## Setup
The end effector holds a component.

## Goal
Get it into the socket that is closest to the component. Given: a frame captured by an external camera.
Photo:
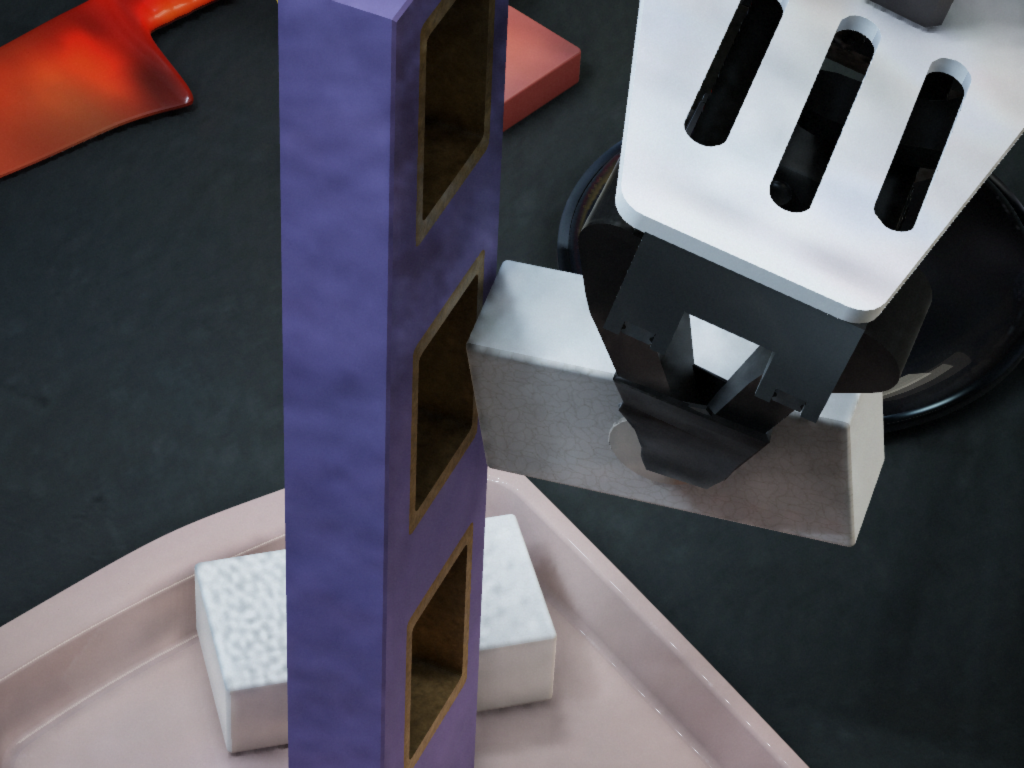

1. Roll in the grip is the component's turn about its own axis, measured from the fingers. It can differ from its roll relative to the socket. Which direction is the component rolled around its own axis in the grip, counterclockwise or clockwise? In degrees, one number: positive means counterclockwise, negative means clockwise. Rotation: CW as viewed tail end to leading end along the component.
7
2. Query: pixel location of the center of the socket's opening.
(446, 393)
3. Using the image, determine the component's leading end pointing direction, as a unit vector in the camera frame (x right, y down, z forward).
[-0.94, -0.20, 0.28]
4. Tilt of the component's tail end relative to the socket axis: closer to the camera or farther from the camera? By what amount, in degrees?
closer, 1 degree
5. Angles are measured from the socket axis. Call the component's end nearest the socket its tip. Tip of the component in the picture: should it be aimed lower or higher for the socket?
higher
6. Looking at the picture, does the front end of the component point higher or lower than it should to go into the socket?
lower
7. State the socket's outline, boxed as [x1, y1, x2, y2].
[415, 271, 478, 514]
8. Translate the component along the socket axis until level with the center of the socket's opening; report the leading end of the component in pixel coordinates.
(479, 359)
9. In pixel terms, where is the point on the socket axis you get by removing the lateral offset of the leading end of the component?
(461, 399)
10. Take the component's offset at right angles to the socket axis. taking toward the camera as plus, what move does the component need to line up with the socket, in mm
+12.5 mm
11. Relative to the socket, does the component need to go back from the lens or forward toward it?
Forward toward the lens, 12.5 mm.
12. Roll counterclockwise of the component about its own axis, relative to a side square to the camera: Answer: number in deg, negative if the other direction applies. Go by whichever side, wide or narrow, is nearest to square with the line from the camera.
-36
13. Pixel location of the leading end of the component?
(494, 364)
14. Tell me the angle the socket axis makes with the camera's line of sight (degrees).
73 degrees
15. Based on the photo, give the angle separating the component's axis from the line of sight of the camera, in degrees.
73 degrees
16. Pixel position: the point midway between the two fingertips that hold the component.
(689, 420)
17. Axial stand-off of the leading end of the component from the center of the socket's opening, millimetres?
3.0 mm
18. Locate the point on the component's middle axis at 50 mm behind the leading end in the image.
(755, 419)
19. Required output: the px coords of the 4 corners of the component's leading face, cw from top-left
(503, 256), (523, 381), (485, 469), (463, 345)
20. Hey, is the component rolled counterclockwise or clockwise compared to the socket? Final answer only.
counterclockwise
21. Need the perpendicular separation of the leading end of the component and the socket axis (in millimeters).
14.8 mm
